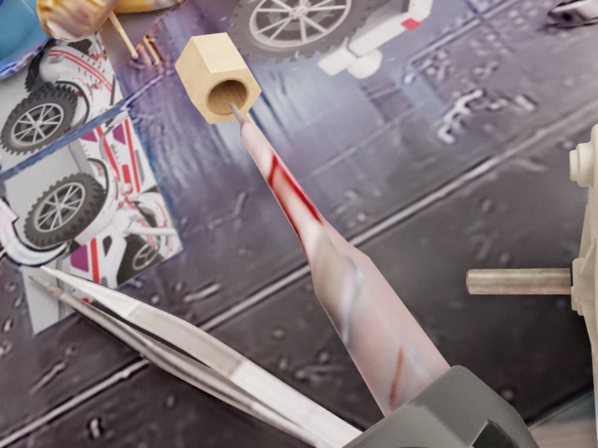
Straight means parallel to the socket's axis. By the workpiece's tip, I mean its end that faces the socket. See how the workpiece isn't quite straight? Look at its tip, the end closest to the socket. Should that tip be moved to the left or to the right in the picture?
Right
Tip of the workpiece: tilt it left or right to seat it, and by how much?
Right by 4°
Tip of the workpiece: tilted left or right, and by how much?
Left by 4°
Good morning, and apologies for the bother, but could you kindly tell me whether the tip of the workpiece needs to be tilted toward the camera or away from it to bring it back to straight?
Away
